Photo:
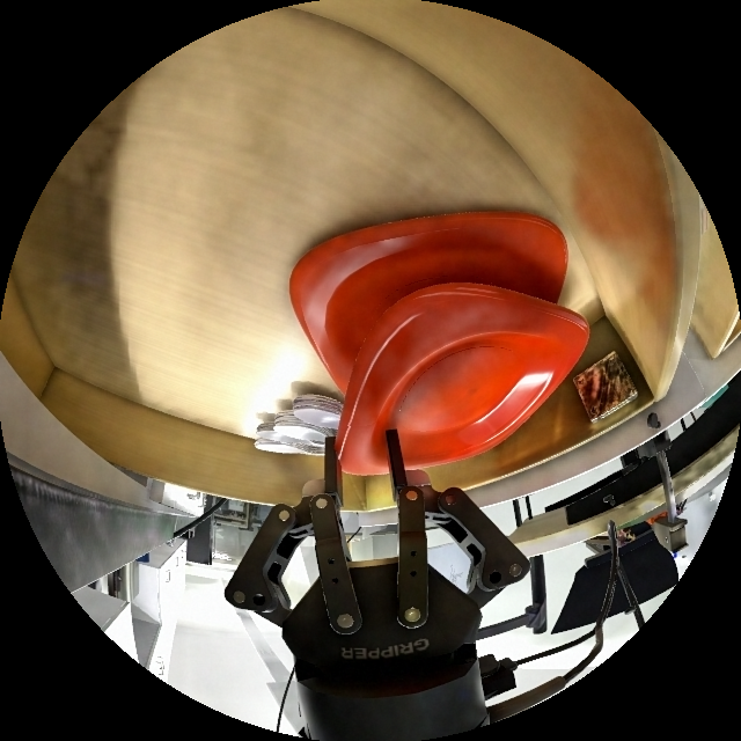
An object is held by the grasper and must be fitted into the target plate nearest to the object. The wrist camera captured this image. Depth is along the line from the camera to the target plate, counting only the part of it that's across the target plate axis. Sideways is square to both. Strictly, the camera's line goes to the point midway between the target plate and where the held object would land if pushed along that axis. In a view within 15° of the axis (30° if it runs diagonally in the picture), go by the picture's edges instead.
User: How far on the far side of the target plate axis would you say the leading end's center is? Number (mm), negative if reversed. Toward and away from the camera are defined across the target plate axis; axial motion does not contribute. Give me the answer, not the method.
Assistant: +17.3
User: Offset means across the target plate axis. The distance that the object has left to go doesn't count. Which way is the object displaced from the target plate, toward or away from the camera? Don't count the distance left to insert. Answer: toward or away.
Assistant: away
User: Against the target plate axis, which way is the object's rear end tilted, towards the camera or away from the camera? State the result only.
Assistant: Towards
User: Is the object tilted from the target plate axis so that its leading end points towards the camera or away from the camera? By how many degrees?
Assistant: 2° away
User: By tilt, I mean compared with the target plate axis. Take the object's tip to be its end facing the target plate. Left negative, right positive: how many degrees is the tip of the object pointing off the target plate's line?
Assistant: -11°
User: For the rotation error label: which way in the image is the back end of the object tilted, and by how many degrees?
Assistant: Right, 11°
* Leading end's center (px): (461, 394)
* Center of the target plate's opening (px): (443, 343)
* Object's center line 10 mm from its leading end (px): (468, 407)
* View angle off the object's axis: 61°
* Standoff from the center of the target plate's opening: 28.1 mm
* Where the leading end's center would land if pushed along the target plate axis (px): (451, 358)
